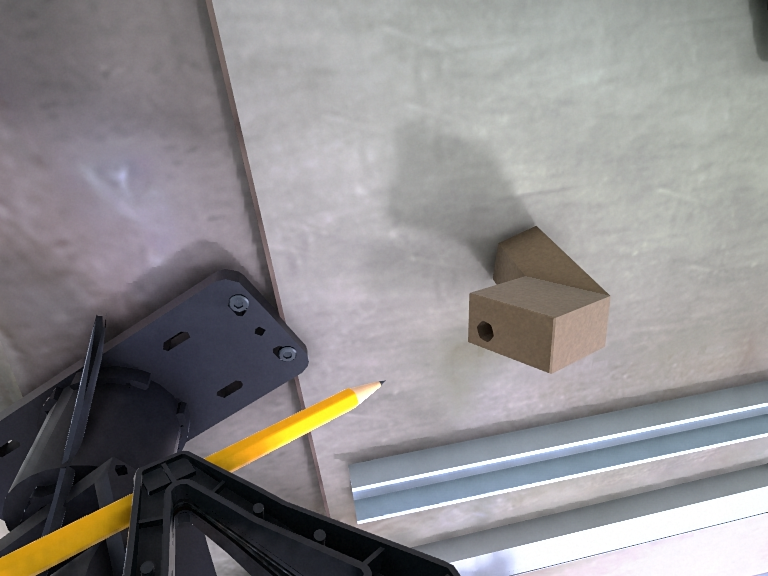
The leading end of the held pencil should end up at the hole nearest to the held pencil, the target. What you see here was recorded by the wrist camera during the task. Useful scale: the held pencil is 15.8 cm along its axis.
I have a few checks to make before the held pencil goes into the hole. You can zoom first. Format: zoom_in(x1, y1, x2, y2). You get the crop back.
zoom_in(250, 210, 530, 490)
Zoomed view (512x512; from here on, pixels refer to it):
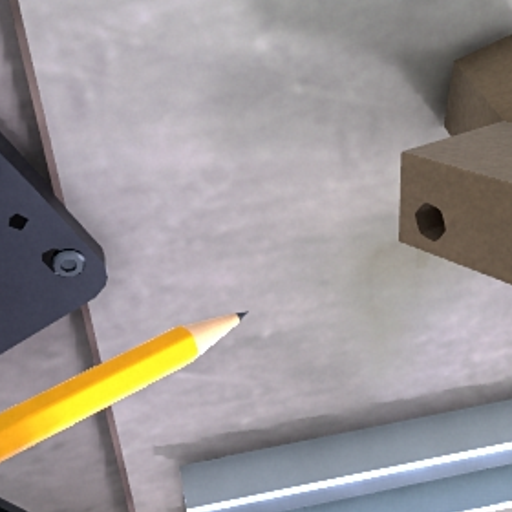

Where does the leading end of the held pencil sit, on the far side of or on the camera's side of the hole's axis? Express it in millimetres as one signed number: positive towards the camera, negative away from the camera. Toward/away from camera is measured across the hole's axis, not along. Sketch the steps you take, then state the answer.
Leading end at (249, 311), hole at (430, 221)
Gap along the axis ≈ 51.4 mm
Pushed straight in, it lands at (423, 242)
Its miss has a component of 13.7 px away from the camera
Scale that way ≈ 3.18 px/mm
Offset = 13.7 / 3.18 = 4.3 mm
Answer: -4.3

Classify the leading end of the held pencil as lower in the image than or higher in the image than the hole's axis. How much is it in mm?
lower, 3.9 mm

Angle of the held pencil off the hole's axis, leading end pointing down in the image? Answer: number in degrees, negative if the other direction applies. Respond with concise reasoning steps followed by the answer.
Leading end at (249, 311)
50 mm back along its center line: (24, 425)
If it were straight, that would be at (12, 404)
The difference has a component of 23.8 px down in the image
At about 6.24 px/mm, that's 23.8 / 6.24 = 3.8 mm
Its back end leans asin(3.8 / 50) = 4° that way, so its leading end points up in the image
Answer: -4

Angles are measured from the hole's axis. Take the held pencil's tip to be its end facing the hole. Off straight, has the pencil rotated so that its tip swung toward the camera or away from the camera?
Away from the camera

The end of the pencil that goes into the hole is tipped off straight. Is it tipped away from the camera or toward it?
away

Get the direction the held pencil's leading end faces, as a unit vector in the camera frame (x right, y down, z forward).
[0.73, -0.26, 0.63]

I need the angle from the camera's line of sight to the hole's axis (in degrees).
44 degrees

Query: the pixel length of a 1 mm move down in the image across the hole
4.5

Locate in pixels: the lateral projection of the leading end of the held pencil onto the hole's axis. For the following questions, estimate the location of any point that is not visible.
(253, 288)
